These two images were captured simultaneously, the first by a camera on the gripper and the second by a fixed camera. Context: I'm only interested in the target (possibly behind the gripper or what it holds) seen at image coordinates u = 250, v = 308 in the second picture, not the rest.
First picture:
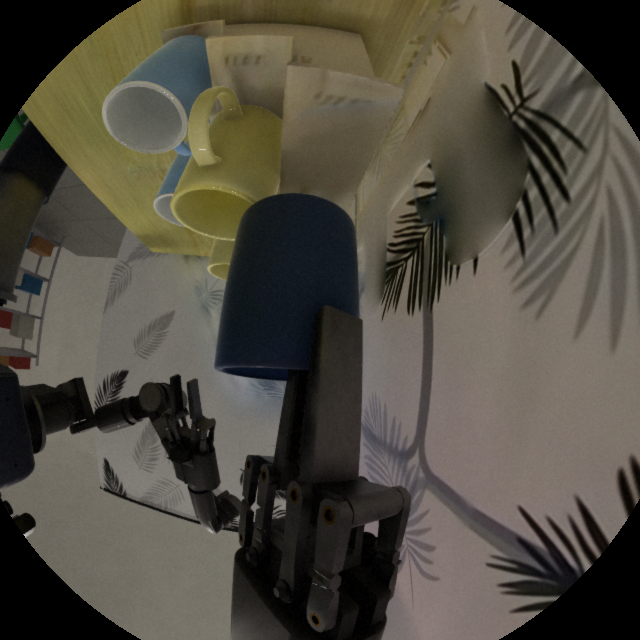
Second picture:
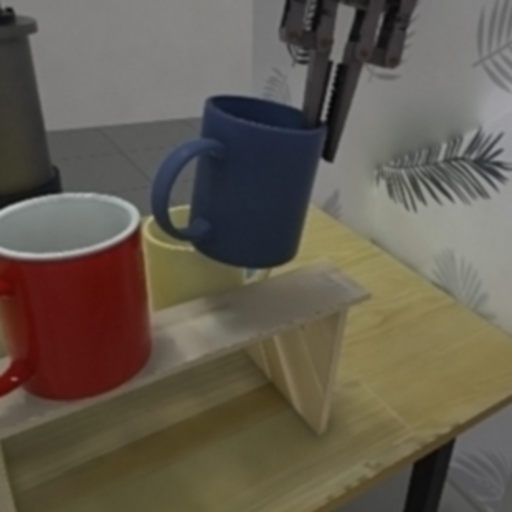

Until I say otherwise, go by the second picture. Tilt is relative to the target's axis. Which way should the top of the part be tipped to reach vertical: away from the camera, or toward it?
toward
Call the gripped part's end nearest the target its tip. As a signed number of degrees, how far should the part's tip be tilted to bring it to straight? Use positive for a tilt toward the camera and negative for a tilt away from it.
-2°
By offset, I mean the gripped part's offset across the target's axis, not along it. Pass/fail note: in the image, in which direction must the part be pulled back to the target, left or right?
Right
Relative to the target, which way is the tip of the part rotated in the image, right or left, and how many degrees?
Left, 9 degrees
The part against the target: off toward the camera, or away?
away
